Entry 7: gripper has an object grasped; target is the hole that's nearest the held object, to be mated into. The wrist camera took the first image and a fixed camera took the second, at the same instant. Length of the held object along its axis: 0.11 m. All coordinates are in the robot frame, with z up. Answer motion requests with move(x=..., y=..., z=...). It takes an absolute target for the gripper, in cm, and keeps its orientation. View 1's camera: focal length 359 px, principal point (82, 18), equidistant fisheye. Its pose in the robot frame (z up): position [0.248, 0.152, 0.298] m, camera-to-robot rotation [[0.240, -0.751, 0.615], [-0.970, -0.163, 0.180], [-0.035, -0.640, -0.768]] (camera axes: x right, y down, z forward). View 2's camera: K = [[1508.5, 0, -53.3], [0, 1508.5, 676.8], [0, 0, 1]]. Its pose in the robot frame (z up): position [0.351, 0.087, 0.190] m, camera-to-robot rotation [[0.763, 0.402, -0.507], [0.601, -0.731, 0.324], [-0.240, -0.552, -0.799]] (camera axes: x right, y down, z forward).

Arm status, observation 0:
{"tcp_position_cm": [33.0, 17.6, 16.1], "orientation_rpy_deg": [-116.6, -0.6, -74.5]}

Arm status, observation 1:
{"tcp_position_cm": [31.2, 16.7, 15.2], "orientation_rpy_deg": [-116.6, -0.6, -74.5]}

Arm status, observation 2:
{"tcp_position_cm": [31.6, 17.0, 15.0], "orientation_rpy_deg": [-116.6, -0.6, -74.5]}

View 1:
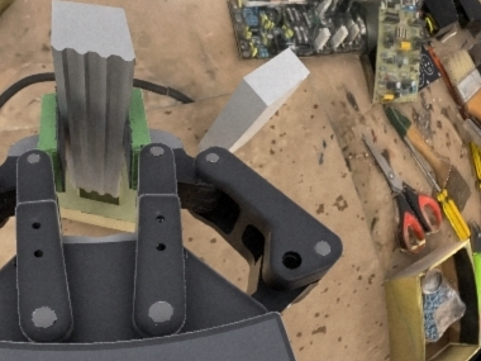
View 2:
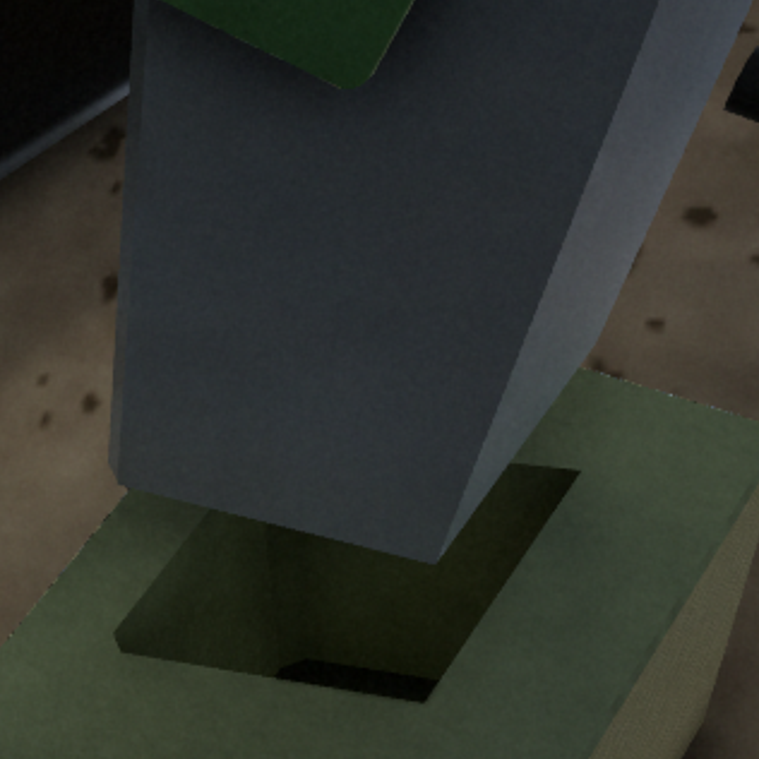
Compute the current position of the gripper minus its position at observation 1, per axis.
[0.4, 0.3, -0.2]
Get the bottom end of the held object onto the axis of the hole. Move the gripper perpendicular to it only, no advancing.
move(x=31.7, y=16.6, z=15.0)
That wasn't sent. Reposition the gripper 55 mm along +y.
move(x=31.6, y=22.5, z=15.0)
